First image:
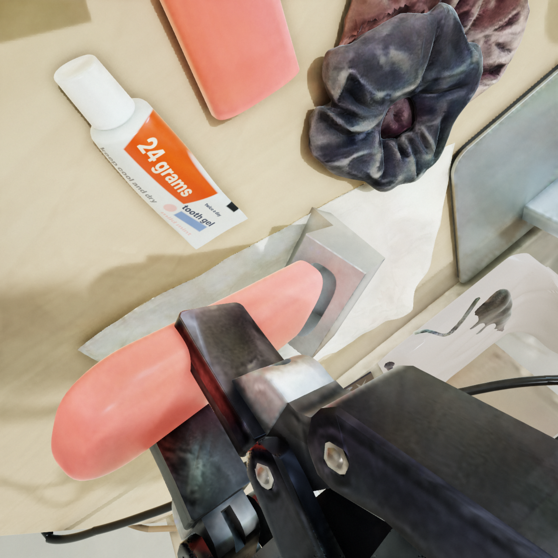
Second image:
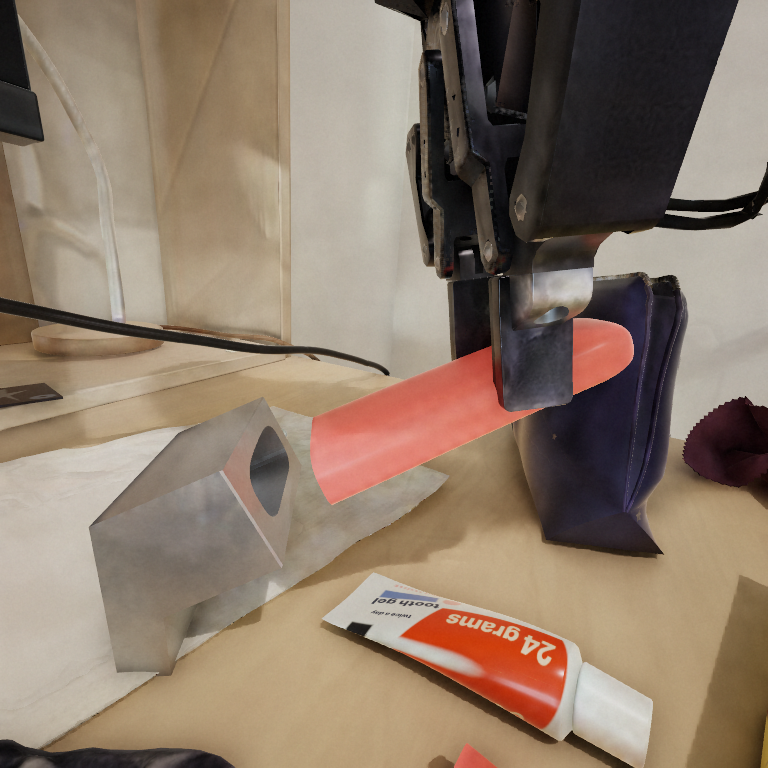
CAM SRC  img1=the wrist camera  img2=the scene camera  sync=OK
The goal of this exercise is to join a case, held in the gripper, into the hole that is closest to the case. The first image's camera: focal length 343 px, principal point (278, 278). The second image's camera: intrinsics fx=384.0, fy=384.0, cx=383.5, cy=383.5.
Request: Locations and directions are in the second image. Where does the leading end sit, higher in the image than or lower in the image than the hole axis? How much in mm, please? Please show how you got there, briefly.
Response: Leading end at (321, 455), hole at (271, 465)
Gap along the axis ≈ 19.2 mm
Pushed straight in, it lands at (270, 477)
Its miss has a component of 10.6 px toward the bottom of the picture
Scale that way ≈ 2.87 px/mm
Offset = 10.6 / 2.87 = 3.7 mm
Answer: 3.7 mm lower
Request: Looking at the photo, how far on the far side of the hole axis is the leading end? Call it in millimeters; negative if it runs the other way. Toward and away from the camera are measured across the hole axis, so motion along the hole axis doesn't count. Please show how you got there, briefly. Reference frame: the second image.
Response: The second image: leading end at (321, 455), hole at (271, 465)
The first image: leading end at (294, 302), hole at (308, 301)
Let g be the gap along the axis, d the offset away from the second image's camera, and s the offset downward in the second image
s ≈ 3.7 mm
In the second image it looks 16.3 mm out along the axis: 0.94 g + 0.35 d = 16.3
In the first image it looks 5.5 mm out along the axis: 0.51 g + 0.86 d - 0.03 s = 5.5
Solving: g = 19.1 mm, d = -4.8 mm
Answer: -4.8
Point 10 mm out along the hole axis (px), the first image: (299, 307)
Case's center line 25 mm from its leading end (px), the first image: (266, 319)
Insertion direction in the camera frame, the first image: [0.49, -0.23, 0.84]
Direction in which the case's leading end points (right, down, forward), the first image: [0.49, -0.24, 0.84]
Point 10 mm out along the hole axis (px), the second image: (296, 454)
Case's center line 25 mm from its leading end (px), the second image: (388, 426)
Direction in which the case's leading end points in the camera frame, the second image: [-0.92, 0.40, 0.01]
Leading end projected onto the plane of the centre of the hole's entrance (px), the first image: (311, 291)
